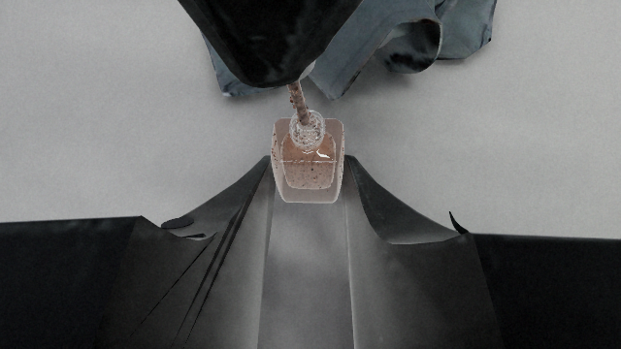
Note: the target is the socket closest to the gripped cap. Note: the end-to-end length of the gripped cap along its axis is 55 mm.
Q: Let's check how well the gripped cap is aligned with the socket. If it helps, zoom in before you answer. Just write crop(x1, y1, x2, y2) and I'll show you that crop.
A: crop(260, 70, 360, 170)
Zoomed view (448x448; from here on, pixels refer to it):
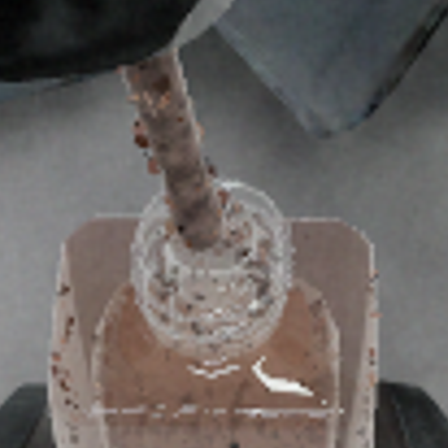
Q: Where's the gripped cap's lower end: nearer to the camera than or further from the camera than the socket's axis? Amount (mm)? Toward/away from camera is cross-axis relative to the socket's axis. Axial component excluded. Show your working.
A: Leading end at (199, 235), socket at (210, 232)
Gap along the axis ≈ 2.8 mm
Pushed straight in, it lands at (200, 258)
Its miss has a component of 26.3 px nearer to the camera
Scale that way ≈ 11.48 px/mm
Offset = 26.3 / 11.48 = 2.3 mm
=> Nearer, 2.3 mm
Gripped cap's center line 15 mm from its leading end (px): (152, 90)
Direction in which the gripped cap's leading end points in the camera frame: [0.17, 0.45, 0.88]
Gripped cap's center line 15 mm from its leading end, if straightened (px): (195, 88)
